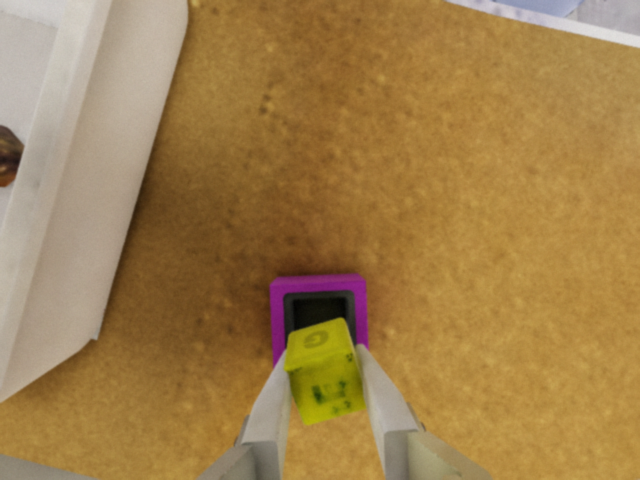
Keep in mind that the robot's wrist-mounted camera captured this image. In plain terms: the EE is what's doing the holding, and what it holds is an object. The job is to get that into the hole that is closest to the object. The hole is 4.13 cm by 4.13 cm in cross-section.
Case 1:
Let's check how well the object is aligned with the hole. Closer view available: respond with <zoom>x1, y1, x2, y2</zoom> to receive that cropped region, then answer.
<zoom>230, 250, 390, 410</zoom>
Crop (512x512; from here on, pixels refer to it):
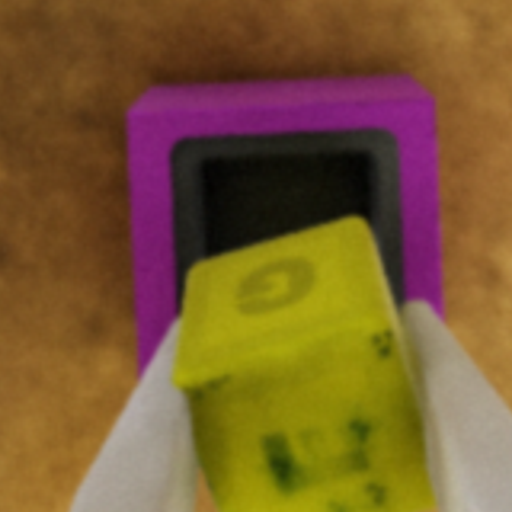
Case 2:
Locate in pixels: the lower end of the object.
(301, 314)
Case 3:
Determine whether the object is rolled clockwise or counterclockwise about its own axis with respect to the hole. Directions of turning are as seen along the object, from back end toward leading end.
counterclockwise
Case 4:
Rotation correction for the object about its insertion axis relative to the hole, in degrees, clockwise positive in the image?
+15
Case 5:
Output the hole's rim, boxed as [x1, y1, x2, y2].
[191, 149, 385, 343]
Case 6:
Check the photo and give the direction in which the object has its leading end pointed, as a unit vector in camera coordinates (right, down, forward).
[-0.03, -0.20, 0.98]
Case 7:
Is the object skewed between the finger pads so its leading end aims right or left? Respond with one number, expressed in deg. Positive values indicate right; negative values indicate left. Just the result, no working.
0
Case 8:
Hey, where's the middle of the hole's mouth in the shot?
(288, 246)
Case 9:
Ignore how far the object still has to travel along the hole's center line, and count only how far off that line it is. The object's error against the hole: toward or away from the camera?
Away
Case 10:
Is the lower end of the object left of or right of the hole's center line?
right
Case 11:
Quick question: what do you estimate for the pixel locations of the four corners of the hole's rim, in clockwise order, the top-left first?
(191, 157), (377, 149), (385, 334), (199, 343)
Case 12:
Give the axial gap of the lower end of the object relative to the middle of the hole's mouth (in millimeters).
19 mm
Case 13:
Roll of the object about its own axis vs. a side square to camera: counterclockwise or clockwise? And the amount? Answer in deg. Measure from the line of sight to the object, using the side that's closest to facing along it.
counterclockwise, 14°
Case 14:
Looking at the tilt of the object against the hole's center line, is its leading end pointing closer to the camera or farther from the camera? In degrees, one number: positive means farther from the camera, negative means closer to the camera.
-11
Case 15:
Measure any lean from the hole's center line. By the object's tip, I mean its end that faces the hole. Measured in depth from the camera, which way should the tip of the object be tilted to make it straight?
Away from the camera
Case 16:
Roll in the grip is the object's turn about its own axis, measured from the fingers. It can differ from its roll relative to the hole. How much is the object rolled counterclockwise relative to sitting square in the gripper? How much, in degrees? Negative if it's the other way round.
14
